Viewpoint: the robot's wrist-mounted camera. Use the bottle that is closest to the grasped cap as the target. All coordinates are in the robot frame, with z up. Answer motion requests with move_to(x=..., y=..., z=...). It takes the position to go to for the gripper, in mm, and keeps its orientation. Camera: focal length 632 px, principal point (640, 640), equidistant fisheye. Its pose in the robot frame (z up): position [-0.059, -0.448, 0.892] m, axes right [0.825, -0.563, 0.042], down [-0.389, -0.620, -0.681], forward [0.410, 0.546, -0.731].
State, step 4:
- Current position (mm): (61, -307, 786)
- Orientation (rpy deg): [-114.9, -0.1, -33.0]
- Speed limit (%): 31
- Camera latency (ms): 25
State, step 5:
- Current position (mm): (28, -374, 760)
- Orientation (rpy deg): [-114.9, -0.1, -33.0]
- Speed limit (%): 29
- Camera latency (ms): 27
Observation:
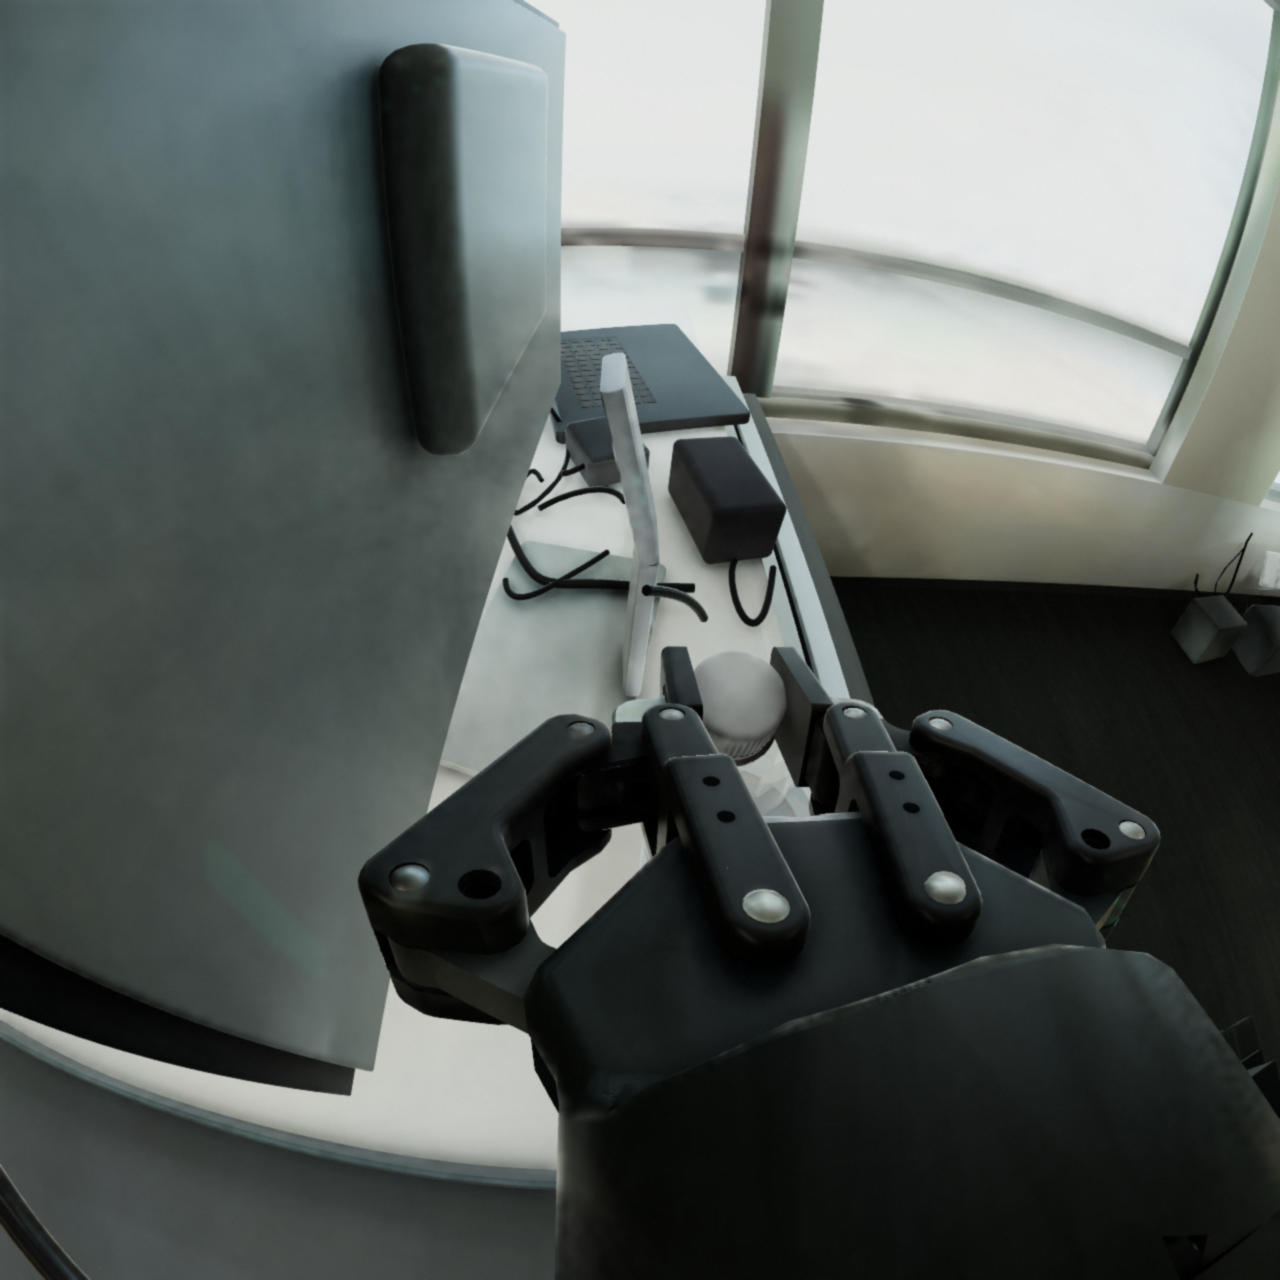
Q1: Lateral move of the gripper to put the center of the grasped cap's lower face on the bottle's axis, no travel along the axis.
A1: move_to(x=40, y=-377, z=760)
